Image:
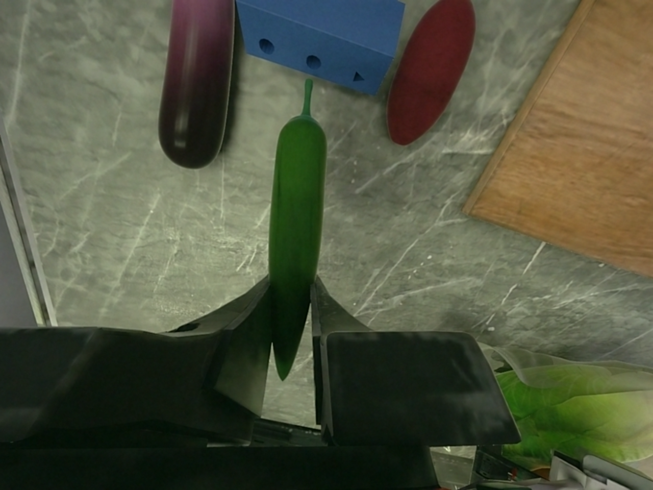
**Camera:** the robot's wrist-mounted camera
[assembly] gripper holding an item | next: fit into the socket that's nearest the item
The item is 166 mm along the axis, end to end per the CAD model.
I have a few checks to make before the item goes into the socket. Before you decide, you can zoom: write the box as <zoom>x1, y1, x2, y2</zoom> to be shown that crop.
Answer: <zoom>270, 30, 370, 130</zoom>
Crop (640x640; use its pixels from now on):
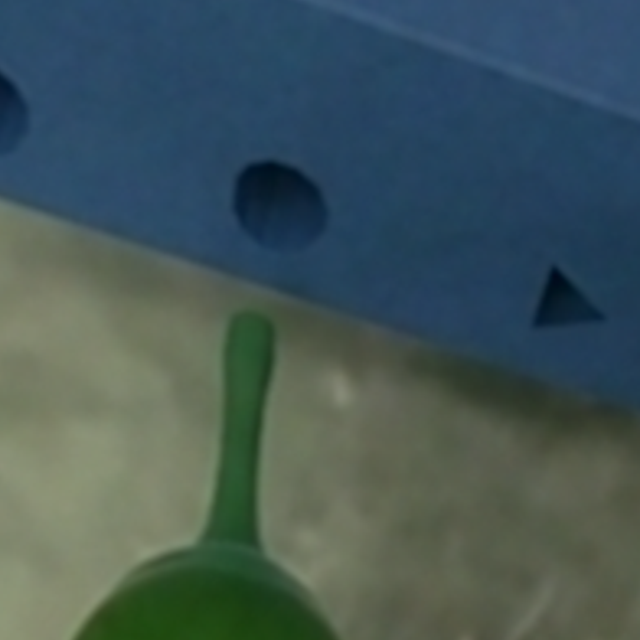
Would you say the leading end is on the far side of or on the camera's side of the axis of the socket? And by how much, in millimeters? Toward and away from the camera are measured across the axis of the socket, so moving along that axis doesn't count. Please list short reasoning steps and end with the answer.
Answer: Leading end at (251, 327), socket at (279, 208)
Gap along the axis ≈ 8.6 mm
Pushed straight in, it lands at (273, 243)
Its miss has a component of 34.6 px away from the camera
Scale that way ≈ 9.32 px/mm
Offset = 34.6 / 9.32 = 3.7 mm
Final answer: far side, 3.7 mm
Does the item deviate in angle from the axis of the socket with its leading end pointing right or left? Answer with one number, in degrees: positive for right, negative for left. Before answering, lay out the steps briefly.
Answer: Leading end at (251, 327)
20 mm back along its center line: (234, 539)
If it were straight, that would be at (199, 529)
The difference has a component of 36.4 px right
At about 11.85 px/mm, that's 36.4 / 11.85 = 3.1 mm
Its rear end leans asin(3.1 / 20) = 9° that way, so its leading end points left
Final answer: -9
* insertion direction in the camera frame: [0.21, -0.97, 0.13]
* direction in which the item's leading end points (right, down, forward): [0.07, -0.99, 0.10]
